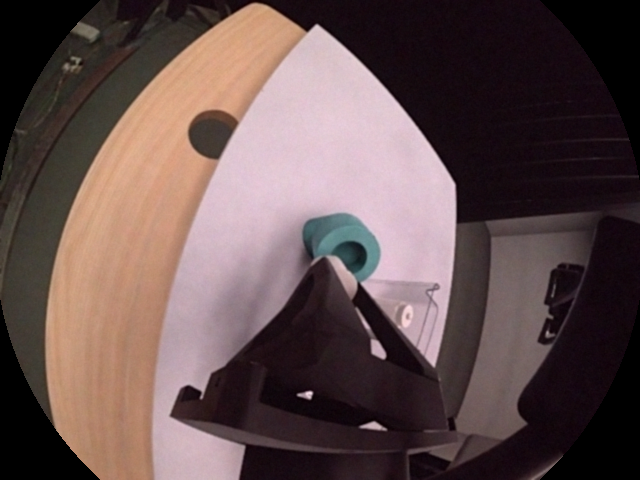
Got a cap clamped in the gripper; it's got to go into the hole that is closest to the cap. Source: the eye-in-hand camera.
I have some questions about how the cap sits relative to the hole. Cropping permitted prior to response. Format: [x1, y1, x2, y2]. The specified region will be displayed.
[250, 210, 400, 360]
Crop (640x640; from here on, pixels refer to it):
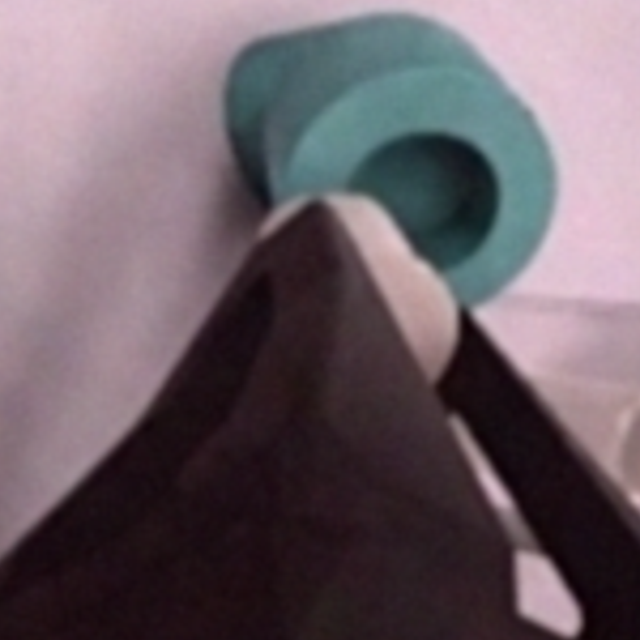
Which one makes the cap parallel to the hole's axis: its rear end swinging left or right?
Left
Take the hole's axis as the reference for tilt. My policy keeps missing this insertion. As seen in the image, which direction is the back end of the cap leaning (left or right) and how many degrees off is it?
Right, 5 degrees
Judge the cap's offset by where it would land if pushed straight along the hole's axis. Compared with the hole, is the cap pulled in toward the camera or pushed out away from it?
Pushed out
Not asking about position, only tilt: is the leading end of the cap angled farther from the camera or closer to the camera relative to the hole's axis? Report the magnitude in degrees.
3° farther
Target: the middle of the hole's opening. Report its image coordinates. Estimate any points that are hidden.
[421, 207]
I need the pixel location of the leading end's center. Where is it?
[326, 260]
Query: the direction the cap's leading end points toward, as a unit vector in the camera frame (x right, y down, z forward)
[-0.16, -0.30, 0.94]
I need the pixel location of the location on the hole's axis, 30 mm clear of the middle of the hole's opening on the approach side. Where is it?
[466, 306]
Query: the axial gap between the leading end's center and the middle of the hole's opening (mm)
3.6
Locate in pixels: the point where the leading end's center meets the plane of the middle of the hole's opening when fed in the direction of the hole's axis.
[323, 249]
